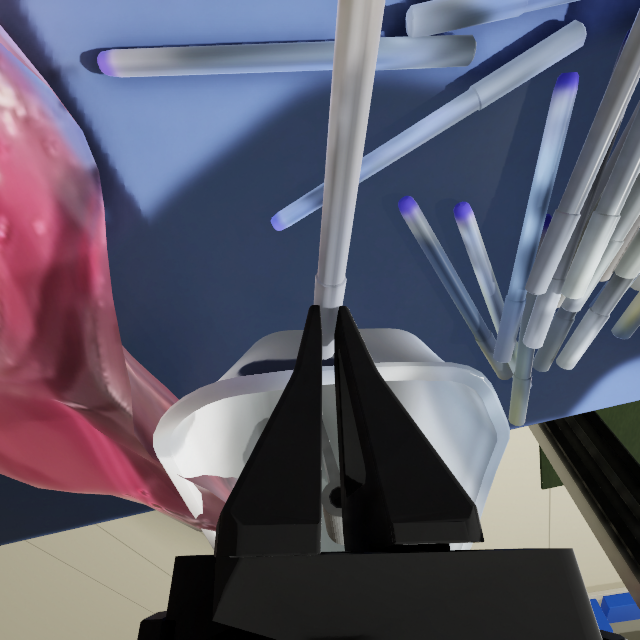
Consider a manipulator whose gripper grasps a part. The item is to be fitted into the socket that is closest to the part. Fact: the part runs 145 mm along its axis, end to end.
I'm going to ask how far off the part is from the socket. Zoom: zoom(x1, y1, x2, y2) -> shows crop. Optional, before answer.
zoom(70, 250, 460, 640)
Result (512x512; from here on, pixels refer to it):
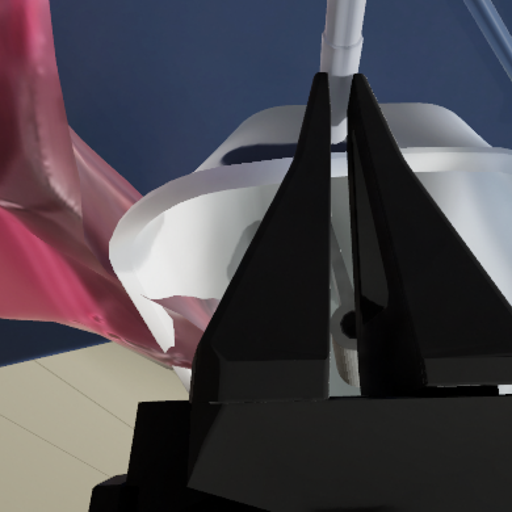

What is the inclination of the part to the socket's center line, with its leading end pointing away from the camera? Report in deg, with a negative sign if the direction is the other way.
14

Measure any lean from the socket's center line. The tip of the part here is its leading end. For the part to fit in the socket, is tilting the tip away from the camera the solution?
No

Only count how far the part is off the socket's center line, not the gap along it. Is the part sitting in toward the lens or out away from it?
out

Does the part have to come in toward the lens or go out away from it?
in

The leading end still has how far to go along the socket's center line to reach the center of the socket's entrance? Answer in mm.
109.2 mm

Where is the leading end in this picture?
[331, 133]

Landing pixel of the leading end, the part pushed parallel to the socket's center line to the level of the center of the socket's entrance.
[355, 319]

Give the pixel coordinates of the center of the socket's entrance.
[355, 324]

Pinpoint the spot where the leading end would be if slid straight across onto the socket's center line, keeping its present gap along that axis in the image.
[331, 138]

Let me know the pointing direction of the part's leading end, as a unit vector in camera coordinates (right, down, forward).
[-0.06, 0.66, 0.75]

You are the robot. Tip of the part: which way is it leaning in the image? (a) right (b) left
b

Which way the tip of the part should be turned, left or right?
It should be turned to the right.
